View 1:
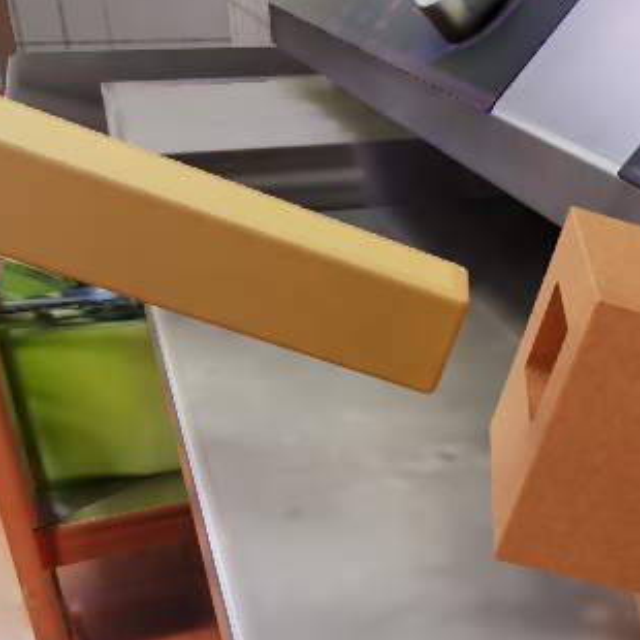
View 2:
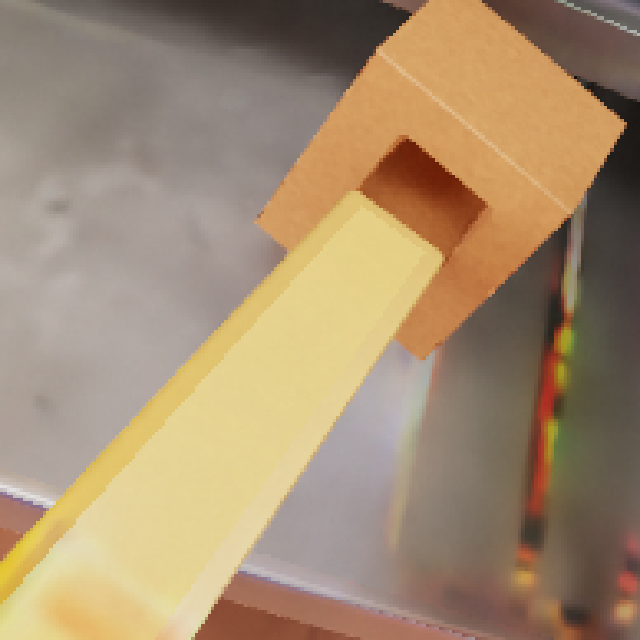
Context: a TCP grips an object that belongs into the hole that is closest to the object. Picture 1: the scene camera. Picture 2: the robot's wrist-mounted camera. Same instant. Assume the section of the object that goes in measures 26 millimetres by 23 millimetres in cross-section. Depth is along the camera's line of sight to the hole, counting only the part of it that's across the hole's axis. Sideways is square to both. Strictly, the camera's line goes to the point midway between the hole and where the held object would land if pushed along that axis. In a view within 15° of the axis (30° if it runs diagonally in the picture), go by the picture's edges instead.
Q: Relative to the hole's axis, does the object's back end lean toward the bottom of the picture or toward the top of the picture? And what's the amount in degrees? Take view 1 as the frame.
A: 4 degrees up
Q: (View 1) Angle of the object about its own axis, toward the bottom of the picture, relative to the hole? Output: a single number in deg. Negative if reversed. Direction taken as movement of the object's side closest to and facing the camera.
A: -5
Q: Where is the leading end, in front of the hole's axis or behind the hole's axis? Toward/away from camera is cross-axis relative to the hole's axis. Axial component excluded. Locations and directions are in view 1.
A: behind
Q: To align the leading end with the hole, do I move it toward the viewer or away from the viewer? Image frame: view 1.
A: toward
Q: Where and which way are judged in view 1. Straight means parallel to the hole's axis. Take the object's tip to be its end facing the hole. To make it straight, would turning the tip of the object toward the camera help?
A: Yes
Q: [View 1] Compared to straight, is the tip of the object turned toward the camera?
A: No
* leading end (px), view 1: (453, 331)
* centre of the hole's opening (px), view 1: (544, 350)
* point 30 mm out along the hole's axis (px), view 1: (414, 315)
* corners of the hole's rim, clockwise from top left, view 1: (557, 278), (568, 330), (530, 426), (524, 367)
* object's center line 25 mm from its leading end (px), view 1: (344, 293)
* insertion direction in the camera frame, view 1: [0.96, 0.25, 0.15]
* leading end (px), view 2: (377, 253)
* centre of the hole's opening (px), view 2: (421, 203)
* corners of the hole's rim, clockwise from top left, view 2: (401, 131), (496, 210), (440, 270), (351, 196)
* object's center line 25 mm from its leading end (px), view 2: (328, 314)
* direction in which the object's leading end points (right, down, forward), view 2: [0.40, -0.52, 0.75]
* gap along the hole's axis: 21 mm
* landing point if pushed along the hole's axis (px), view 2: (416, 205)
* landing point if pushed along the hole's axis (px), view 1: (541, 355)
